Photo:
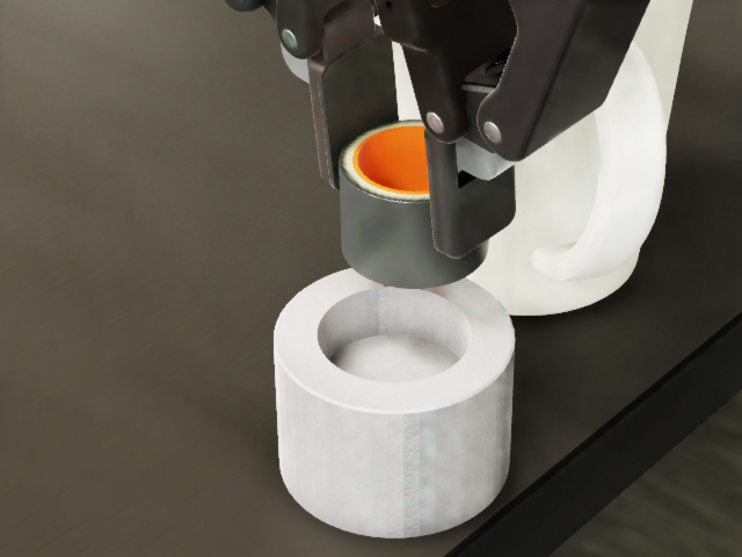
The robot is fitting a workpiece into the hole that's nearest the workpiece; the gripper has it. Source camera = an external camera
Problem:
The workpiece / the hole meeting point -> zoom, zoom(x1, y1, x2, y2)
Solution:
zoom(240, 70, 610, 440)
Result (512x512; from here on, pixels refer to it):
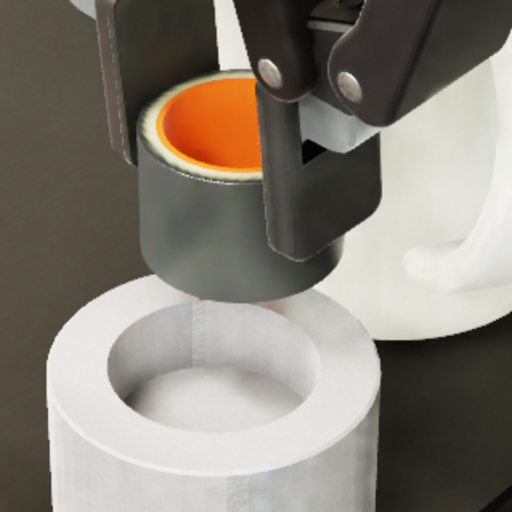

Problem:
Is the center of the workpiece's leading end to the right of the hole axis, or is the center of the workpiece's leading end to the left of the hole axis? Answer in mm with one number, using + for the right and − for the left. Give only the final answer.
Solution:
5

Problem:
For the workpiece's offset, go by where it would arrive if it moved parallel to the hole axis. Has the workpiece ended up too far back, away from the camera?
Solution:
Yes

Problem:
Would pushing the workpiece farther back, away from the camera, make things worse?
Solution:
Yes

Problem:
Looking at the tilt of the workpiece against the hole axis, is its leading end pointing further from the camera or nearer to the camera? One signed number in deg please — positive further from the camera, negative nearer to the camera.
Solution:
0

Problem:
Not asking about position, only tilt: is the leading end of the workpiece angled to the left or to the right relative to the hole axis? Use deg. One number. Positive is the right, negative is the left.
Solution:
0

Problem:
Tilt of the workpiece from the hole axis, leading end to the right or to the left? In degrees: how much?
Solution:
0 degrees
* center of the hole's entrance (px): x=213, y=364
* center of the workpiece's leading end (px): x=242, y=243
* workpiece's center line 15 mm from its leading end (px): x=242, y=173
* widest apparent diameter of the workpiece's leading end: 204 px
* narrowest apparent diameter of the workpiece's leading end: 119 px
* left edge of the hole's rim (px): x=106, y=364
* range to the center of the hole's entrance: 48.1 cm
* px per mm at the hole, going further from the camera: 3.6
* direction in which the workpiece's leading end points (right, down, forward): [0.02, 0.80, 0.60]
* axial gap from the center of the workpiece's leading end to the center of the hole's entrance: 12 mm
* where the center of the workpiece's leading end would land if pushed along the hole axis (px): x=242, y=299
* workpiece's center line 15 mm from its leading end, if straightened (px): x=242, y=173
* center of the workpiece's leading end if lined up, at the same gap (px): x=213, y=308
